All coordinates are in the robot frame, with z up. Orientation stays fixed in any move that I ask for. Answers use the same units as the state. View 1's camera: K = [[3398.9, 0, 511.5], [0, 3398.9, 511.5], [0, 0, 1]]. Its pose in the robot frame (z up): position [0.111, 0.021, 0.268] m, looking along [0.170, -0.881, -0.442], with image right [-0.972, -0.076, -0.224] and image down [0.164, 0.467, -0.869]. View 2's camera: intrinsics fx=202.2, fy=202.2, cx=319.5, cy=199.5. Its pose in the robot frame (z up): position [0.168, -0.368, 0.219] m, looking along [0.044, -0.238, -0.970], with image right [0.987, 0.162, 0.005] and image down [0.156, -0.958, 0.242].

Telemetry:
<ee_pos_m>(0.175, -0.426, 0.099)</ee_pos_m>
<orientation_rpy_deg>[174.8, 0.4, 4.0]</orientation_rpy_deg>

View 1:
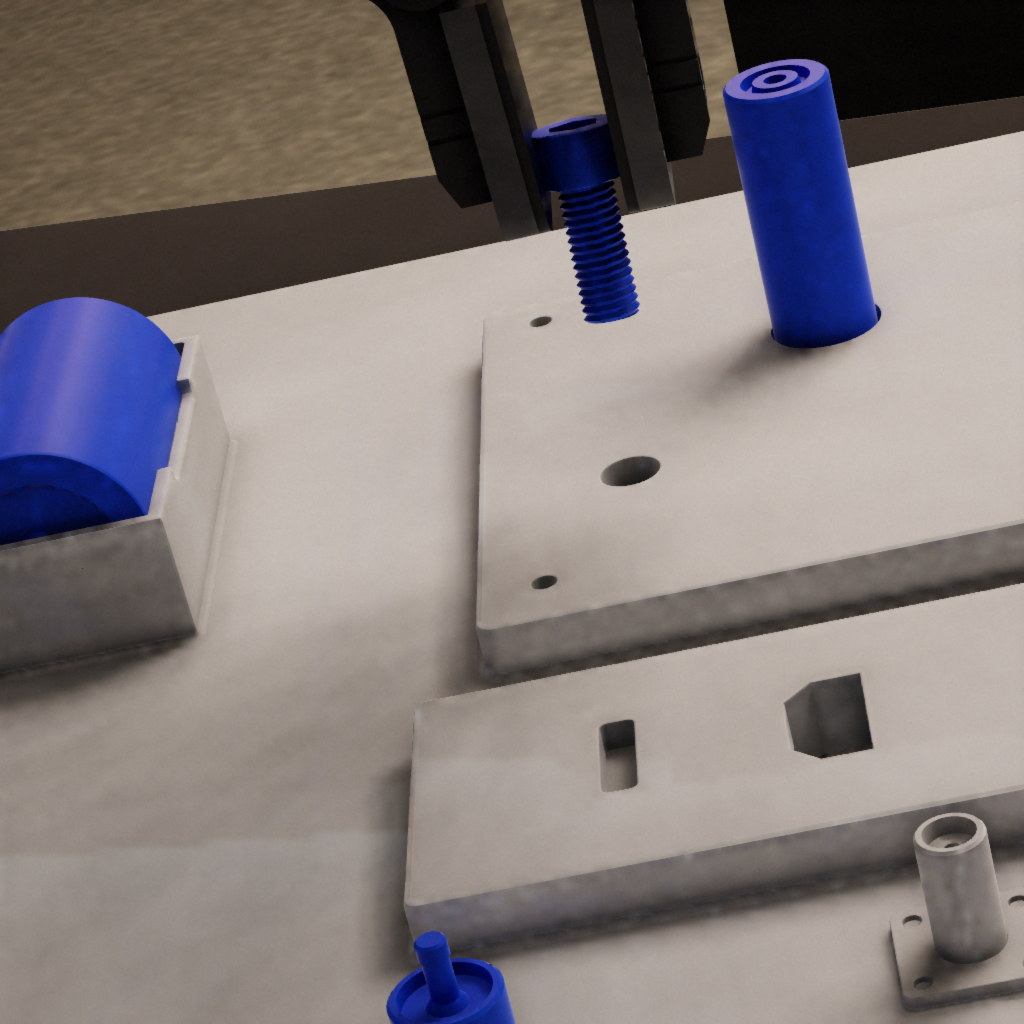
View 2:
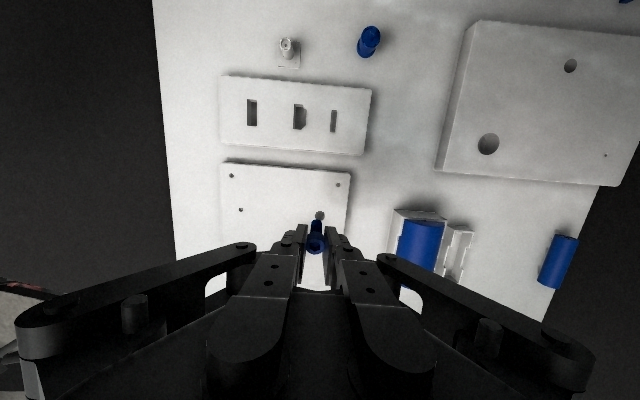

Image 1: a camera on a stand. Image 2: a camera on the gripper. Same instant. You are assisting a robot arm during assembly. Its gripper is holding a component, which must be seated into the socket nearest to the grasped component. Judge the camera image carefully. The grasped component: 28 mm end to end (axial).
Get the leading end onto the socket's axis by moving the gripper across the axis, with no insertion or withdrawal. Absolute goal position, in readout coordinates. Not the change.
(0.178, -0.428, 0.099)
